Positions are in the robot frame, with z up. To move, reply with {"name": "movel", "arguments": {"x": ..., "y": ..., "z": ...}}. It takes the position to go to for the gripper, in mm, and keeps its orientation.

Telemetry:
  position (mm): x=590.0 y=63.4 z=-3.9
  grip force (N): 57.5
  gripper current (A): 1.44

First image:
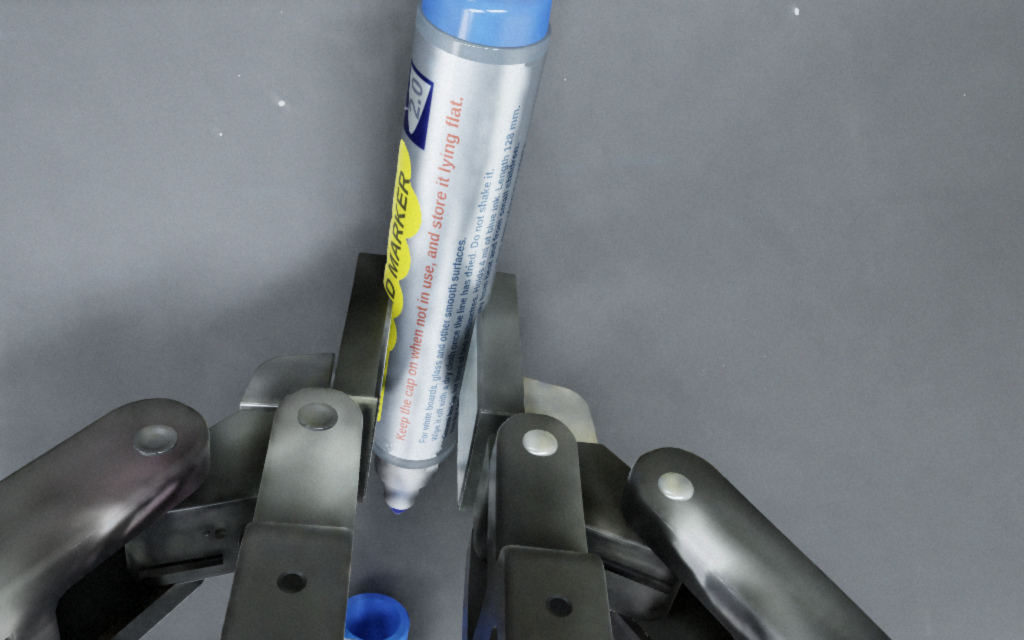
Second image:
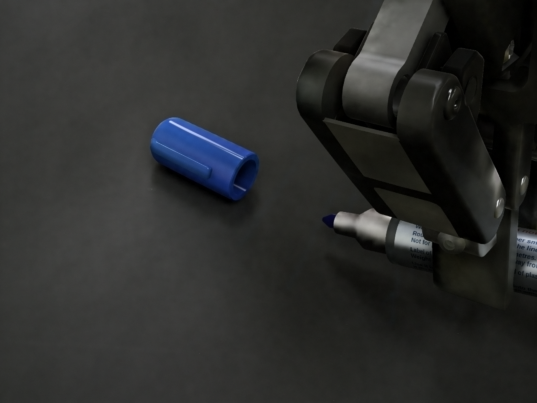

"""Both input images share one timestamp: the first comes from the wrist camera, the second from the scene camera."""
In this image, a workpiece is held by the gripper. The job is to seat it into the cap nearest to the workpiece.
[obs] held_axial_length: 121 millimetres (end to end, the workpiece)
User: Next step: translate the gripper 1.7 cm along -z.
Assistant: {"name": "movel", "arguments": {"x": 590.0, "y": 63.4, "z": -20.9}}
